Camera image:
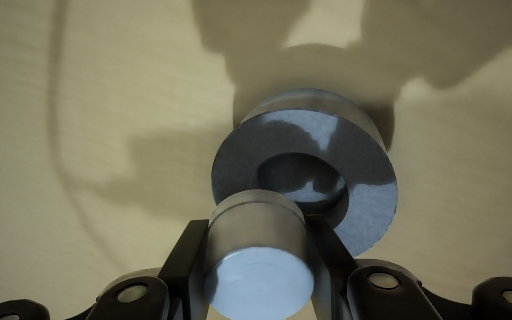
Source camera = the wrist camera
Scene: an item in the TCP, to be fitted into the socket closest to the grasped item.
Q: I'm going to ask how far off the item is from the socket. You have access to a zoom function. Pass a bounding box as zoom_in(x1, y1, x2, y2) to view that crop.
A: zoom_in(140, 50, 410, 320)
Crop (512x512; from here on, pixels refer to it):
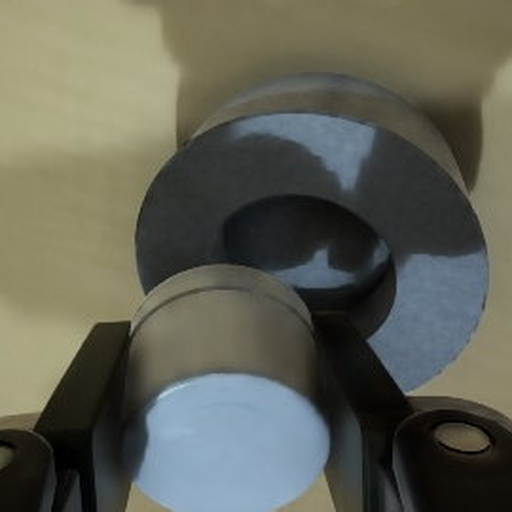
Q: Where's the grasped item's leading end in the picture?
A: (221, 342)
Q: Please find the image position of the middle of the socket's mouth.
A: (296, 281)
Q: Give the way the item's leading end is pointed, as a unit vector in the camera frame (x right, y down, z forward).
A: [-0.02, -0.43, 0.90]
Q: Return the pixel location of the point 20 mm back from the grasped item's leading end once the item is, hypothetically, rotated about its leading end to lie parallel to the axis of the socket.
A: (187, 432)
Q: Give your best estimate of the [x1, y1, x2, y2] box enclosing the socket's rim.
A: [205, 194, 396, 356]
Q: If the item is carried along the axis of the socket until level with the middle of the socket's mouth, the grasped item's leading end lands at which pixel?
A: (238, 299)
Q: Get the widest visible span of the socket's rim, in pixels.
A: 194 px
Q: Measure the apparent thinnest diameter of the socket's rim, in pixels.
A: 159 px
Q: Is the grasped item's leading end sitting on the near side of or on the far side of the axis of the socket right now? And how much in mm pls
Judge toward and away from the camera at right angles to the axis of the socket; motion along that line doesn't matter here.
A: Far side, 8 mm
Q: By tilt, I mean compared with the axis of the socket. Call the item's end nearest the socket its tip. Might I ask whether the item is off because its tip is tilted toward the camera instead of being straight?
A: No
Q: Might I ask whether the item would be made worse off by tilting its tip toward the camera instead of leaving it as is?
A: No
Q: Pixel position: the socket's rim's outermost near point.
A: (324, 199)
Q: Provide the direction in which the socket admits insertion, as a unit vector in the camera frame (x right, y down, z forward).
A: [0.25, -0.43, 0.87]
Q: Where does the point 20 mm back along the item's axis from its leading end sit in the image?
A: (225, 434)
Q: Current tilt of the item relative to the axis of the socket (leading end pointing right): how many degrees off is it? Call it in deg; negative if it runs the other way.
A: -15
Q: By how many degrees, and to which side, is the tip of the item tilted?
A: 15° to the left
